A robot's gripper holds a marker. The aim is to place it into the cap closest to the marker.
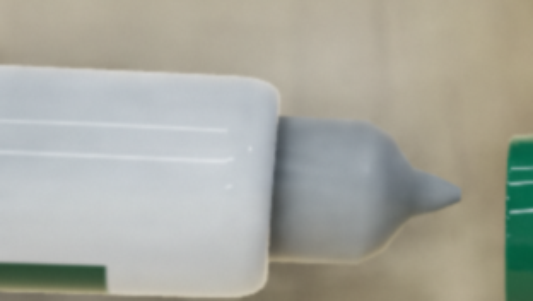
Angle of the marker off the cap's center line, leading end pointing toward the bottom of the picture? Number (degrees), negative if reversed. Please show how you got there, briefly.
Leading end at [460, 194]
30 mm back along its center line: [80, 180]
If it were straight, that would be at [84, 197]
The difference has a component of 16.1 px toward the top of the picture
At about 12.63 px/mm, that's 16.1 / 12.63 = 1.3 mm
Its back end leans asin(1.3 / 30) = 2° that way, so its leading end points toward the bottom of the picture
Final answer: 2

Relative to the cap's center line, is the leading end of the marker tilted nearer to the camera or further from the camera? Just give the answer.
Further
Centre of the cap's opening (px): [508, 228]
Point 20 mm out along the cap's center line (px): [260, 230]
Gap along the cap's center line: 3.9 mm
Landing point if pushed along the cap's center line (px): [508, 194]
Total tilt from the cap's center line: 7°
